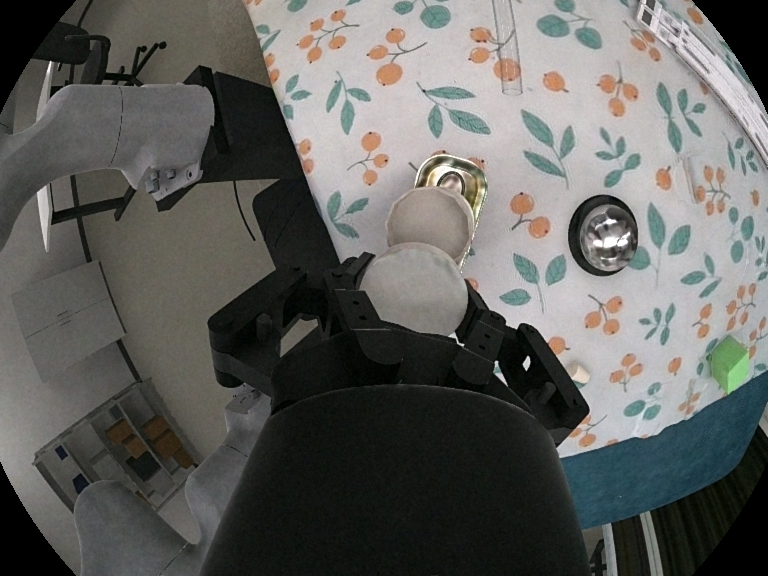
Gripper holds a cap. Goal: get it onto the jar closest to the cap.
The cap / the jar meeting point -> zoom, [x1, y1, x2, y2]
[280, 100, 560, 380]
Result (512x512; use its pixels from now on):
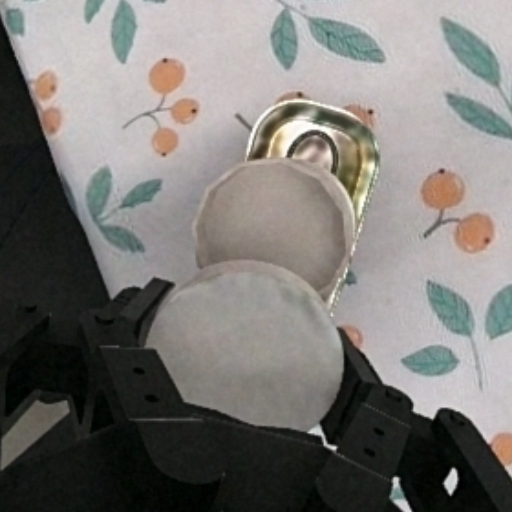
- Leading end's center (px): (243, 352)
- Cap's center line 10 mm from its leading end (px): (243, 367)
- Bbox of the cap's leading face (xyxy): [148, 259, 336, 433]
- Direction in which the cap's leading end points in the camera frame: [0.07, -0.38, 0.92]
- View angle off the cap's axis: 23°
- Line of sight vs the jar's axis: 13°
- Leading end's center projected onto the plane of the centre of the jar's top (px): (253, 337)
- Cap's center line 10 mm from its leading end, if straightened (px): (234, 365)

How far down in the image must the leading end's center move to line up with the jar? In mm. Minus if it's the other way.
-31.2

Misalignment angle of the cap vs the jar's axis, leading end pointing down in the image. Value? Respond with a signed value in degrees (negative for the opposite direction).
-3

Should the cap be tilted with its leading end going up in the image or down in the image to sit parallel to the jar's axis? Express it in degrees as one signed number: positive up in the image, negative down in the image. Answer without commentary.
-3

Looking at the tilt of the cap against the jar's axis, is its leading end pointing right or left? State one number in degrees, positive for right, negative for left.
-14

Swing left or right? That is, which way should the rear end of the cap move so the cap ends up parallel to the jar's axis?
Left

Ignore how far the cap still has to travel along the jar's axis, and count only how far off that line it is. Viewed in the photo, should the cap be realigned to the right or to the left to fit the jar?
Right

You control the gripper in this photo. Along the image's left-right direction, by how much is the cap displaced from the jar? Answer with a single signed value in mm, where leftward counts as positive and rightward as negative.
+4.0 mm
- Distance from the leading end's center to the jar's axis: 31.5 mm
